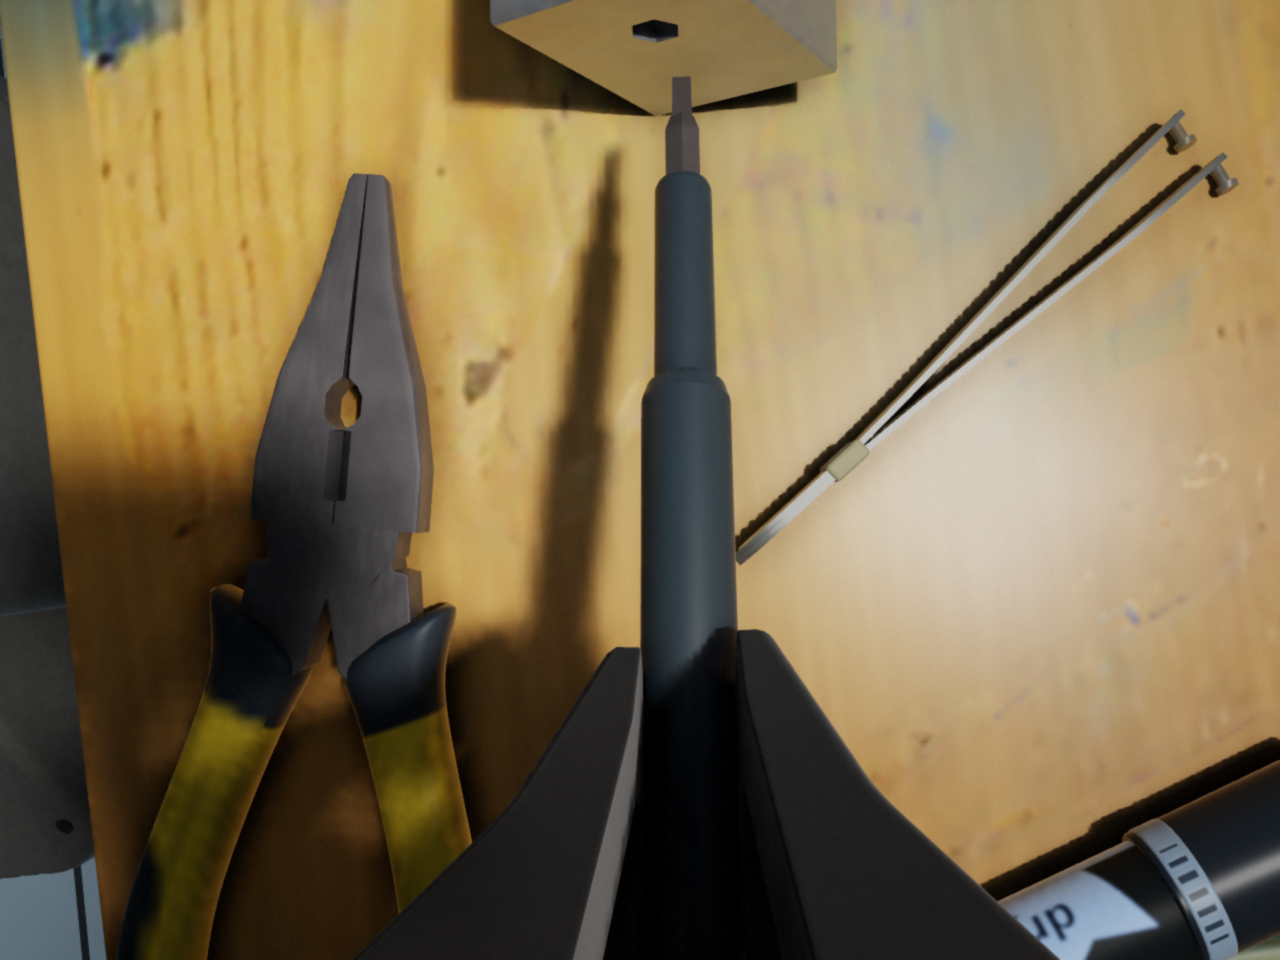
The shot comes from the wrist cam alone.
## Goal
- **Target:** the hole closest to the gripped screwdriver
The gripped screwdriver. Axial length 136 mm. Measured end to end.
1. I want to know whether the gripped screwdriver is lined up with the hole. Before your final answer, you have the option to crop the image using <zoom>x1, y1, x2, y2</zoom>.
<zoom>490, 0, 830, 340</zoom>
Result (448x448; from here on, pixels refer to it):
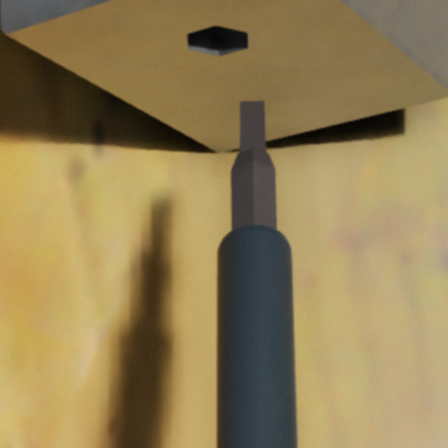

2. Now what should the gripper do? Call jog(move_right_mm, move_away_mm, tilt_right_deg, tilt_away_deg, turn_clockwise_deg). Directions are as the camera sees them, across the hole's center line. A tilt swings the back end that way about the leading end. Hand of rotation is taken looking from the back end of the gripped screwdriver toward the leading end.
jog(-3.4, 2.8, 0, 21, 0)
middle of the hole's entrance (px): (217,41)
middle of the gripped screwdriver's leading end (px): (252,102)
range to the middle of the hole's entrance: 16.3 cm
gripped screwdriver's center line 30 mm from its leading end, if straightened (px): (258,399)
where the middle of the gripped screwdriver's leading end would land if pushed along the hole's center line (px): (250,28)
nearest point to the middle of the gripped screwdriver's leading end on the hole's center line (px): (218,113)
